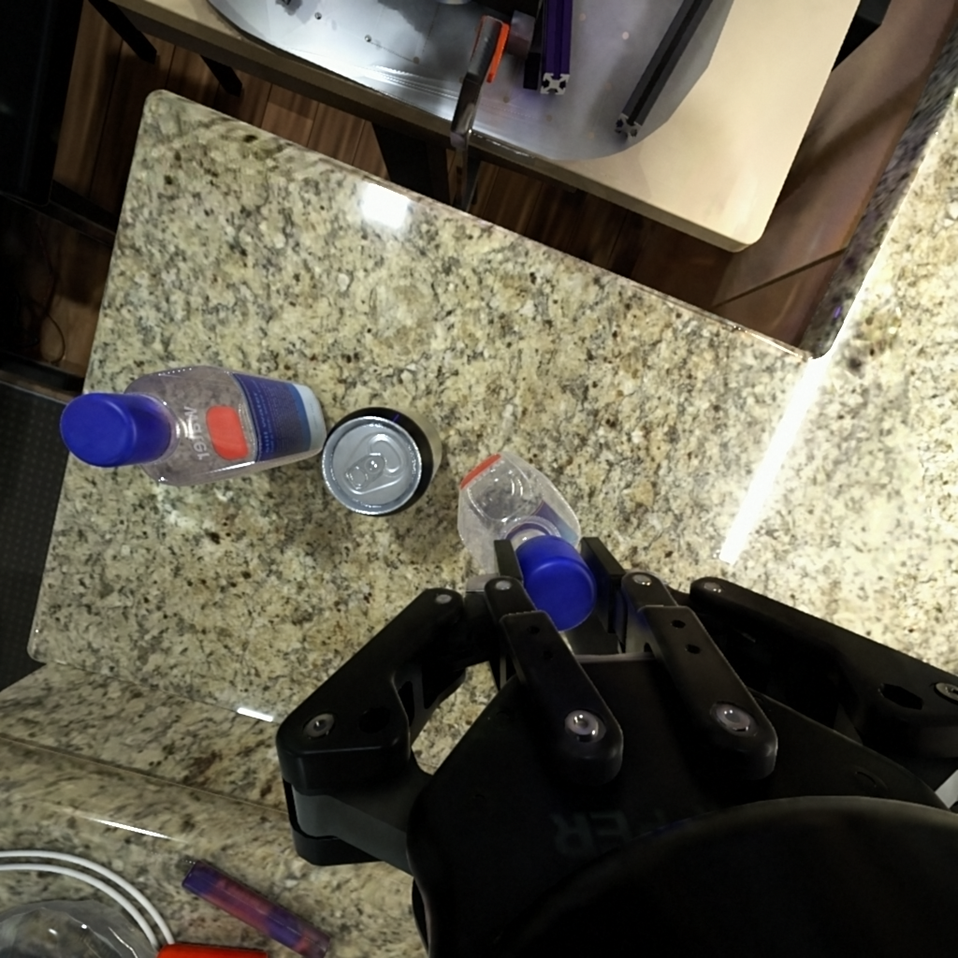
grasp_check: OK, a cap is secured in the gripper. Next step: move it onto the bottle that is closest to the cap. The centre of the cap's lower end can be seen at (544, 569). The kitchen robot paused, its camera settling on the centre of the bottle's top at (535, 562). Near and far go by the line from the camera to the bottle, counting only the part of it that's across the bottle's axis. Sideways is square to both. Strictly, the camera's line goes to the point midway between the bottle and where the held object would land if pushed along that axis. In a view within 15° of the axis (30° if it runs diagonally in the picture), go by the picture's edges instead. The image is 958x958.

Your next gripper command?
Tilt the cap's back end 4° towards the camera, pivoting on its leading end. Move the cap 2.0 mm left. Then push it straight on.
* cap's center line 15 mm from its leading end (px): (552, 586)
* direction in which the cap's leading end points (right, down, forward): [-0.05, -0.22, 0.97]
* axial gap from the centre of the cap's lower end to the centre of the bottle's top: 11.8 mm
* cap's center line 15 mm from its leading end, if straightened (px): (552, 584)
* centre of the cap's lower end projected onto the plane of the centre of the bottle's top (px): (539, 559)
